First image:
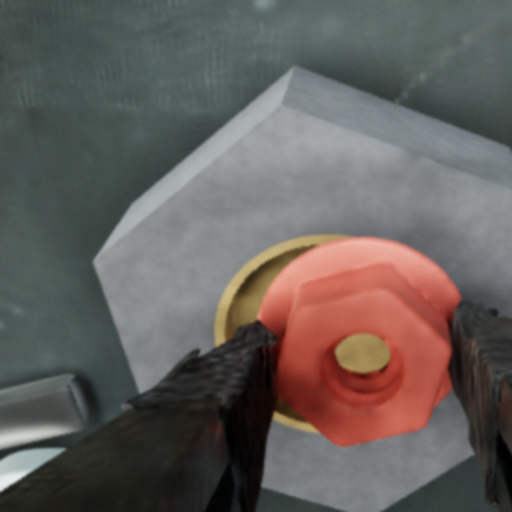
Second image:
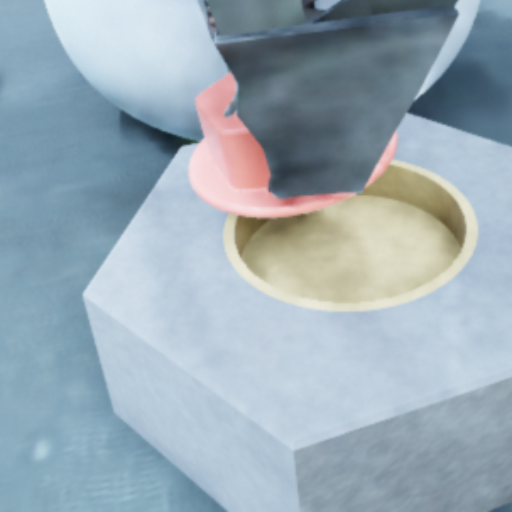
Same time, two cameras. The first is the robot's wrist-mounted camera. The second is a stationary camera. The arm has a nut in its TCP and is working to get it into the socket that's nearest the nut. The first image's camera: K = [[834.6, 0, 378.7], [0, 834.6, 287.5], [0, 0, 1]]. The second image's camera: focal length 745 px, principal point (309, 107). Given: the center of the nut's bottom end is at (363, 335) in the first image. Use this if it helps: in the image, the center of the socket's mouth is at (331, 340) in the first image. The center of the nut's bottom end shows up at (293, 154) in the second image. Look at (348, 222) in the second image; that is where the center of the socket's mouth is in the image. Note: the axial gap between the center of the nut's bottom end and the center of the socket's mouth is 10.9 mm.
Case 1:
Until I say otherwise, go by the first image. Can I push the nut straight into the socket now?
Not yet. Tilt the nut's tail end 7 degrees farther from the camera, pivoting on its leading end. Shift the nut 5.4 mm left and 8.0 mm farther from the camera. Then guide it straight in.
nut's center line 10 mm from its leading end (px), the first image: (362, 363)
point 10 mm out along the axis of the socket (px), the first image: (328, 371)
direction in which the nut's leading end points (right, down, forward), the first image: [-0.01, -0.36, 0.93]
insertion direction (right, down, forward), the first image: [0.00, -0.47, 0.88]
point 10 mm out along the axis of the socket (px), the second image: (346, 171)
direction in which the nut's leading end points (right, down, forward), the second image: [0.18, 0.86, 0.48]
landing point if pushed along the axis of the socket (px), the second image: (298, 208)
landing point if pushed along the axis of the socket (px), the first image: (364, 303)
